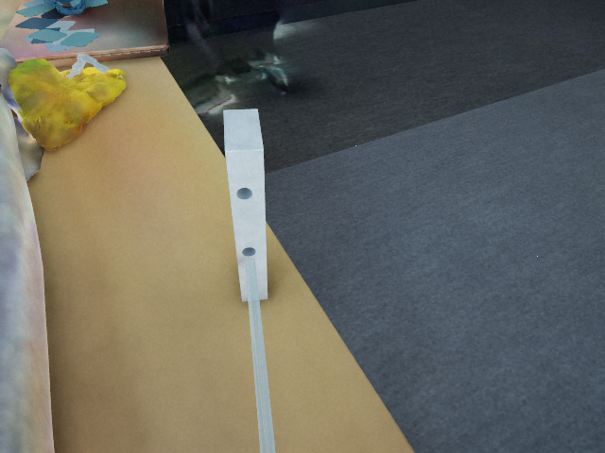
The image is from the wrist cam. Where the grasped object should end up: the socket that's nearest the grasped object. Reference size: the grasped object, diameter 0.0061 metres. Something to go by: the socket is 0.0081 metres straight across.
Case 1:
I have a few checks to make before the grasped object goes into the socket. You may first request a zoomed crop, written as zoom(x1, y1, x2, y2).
zoom(200, 230, 300, 330)
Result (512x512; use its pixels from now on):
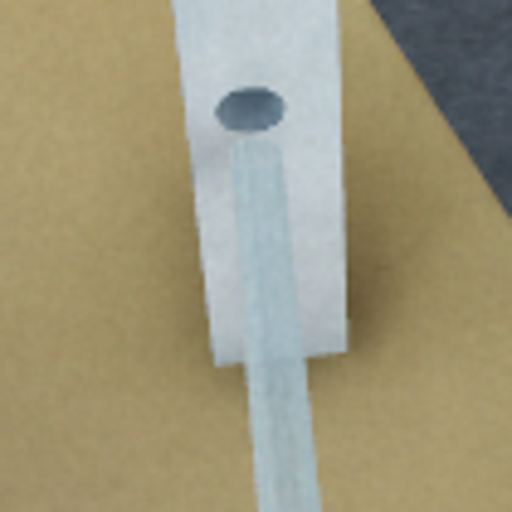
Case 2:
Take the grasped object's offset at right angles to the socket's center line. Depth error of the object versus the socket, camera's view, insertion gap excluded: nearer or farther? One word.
farther
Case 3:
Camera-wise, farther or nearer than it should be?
Farther
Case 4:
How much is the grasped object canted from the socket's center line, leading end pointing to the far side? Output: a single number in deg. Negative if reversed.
+1
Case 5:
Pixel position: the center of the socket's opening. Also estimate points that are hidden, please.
(250, 110)
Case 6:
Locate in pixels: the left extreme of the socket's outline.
(214, 113)
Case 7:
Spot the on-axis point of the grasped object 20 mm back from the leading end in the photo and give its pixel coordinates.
(268, 292)
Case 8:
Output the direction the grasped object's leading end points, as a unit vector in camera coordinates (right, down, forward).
[-0.16, -0.70, 0.69]
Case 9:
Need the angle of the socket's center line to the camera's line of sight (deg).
50 deg
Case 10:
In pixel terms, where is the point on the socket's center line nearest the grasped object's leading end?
(252, 134)
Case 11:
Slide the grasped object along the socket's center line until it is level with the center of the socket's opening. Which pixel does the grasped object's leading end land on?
(253, 130)
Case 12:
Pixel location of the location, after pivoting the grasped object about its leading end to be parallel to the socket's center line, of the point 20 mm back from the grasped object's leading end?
(267, 295)
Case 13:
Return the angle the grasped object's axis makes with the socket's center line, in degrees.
1 deg
